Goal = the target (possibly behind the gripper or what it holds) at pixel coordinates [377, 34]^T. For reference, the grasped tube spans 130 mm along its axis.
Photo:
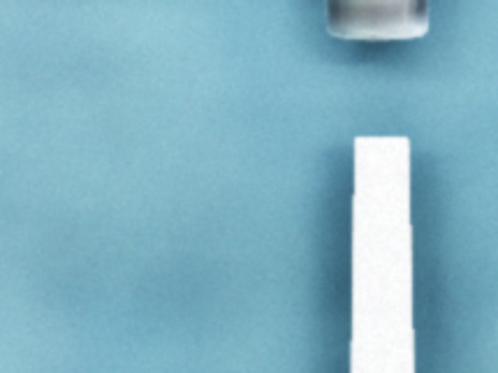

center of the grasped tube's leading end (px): (381, 137)
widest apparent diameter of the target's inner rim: 86 px
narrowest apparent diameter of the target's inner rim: 9 px
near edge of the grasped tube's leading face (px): (381, 137)
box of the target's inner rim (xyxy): [334, 30, 420, 39]
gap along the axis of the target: 9.8 mm
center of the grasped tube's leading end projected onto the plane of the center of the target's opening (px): (381, 36)
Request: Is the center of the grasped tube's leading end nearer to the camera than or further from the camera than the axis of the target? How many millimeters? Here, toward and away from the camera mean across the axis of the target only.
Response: Hard to tell from this view: somewhere between 10.0 mm nearer and 0.0 mm. A closer look or another angle would help.
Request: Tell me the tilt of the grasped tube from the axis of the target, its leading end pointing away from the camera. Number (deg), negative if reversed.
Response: 9
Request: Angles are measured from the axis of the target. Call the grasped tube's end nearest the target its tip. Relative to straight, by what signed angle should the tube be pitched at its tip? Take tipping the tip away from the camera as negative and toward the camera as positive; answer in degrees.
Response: +9°
